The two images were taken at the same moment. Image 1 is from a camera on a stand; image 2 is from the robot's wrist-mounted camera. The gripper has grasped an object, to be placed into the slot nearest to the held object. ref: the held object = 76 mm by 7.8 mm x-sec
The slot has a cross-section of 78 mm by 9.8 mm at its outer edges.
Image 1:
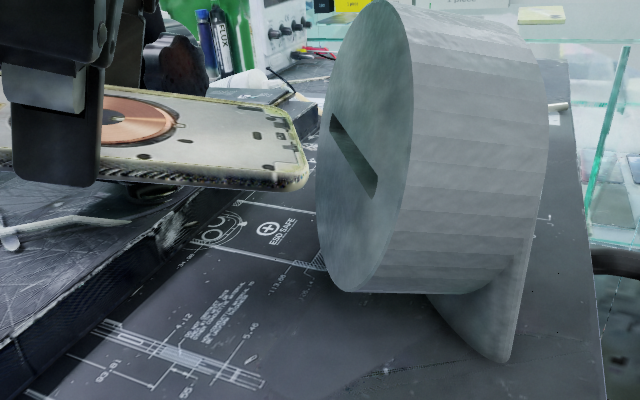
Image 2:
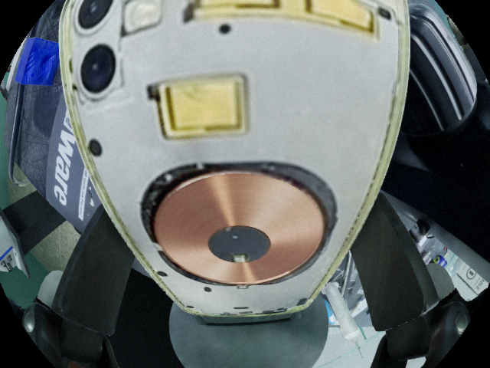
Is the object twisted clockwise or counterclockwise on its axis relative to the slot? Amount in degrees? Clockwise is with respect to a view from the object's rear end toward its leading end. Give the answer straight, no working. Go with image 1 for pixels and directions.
clockwise, 2°

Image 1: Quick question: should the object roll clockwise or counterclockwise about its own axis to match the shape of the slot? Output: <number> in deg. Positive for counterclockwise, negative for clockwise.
+2

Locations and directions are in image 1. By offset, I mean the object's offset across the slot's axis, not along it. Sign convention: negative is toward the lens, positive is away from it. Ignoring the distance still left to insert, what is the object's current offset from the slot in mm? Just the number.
-2

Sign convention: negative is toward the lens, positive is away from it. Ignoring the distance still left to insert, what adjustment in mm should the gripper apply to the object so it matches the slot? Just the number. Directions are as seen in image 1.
2

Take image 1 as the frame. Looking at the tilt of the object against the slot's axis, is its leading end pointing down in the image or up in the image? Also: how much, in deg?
0°
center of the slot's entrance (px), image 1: (349, 149)
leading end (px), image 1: (298, 144)
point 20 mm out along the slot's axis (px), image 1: (303, 144)
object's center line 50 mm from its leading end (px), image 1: (171, 131)
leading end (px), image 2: (245, 311)
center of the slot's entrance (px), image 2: (248, 318)
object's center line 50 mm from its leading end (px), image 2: (242, 278)
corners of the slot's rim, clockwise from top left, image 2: (195, 312), (299, 306), (302, 317), (194, 324)
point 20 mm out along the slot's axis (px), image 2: (248, 311)
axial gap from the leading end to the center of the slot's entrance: 22 mm
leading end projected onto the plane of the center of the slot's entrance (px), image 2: (246, 319)
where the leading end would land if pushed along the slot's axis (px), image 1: (350, 149)

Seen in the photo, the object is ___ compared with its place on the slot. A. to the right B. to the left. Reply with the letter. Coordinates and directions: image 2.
B

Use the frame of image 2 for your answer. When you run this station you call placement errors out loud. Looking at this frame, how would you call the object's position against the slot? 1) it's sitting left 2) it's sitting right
1

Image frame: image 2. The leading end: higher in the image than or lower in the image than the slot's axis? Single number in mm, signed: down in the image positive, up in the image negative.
+1

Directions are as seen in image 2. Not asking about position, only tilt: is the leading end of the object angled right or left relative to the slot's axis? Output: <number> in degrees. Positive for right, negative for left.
0

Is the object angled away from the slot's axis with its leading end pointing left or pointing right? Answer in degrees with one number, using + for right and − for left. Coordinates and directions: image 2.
0
